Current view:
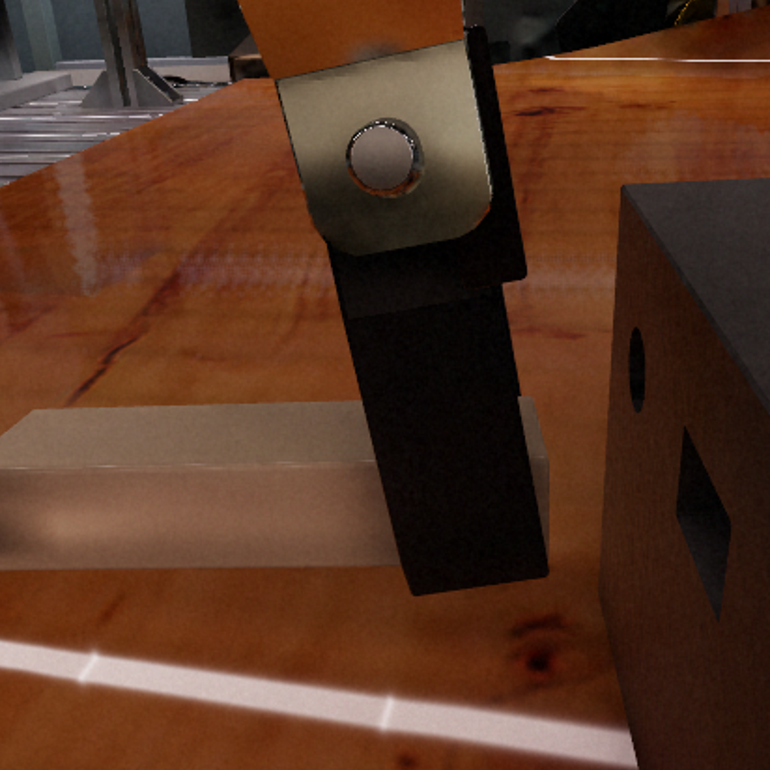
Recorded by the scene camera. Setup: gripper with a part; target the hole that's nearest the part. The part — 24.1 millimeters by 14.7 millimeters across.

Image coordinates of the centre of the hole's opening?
[700, 518]
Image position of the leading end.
[540, 474]
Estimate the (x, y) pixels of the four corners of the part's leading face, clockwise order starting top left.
[533, 394], [549, 458], [549, 567], [533, 487]
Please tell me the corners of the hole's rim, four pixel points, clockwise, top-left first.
[684, 423], [732, 524], [718, 625], [675, 514]
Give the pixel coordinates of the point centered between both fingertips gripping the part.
[472, 493]
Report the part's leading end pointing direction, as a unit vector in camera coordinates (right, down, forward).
[1.00, -0.03, -0.09]
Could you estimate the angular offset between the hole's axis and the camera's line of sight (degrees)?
76°
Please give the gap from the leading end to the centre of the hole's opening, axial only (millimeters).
21 mm
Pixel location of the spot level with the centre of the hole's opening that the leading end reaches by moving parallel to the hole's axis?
[703, 471]
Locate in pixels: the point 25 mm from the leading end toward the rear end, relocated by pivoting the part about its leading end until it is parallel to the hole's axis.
[356, 478]
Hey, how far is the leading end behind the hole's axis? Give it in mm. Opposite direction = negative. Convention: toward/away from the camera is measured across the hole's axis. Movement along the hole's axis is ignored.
-3
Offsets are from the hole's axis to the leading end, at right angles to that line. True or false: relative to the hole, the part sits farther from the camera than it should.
False
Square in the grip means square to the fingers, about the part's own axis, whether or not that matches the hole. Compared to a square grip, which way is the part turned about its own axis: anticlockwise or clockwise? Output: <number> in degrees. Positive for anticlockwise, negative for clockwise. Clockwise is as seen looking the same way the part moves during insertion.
0
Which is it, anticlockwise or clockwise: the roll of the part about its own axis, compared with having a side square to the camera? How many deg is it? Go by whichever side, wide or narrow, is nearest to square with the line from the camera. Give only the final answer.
clockwise, 24°
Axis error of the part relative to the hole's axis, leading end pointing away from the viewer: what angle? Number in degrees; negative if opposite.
0
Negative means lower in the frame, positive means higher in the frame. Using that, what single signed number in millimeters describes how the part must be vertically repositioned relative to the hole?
-6 mm
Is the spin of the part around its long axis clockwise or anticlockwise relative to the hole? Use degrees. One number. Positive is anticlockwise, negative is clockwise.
+8
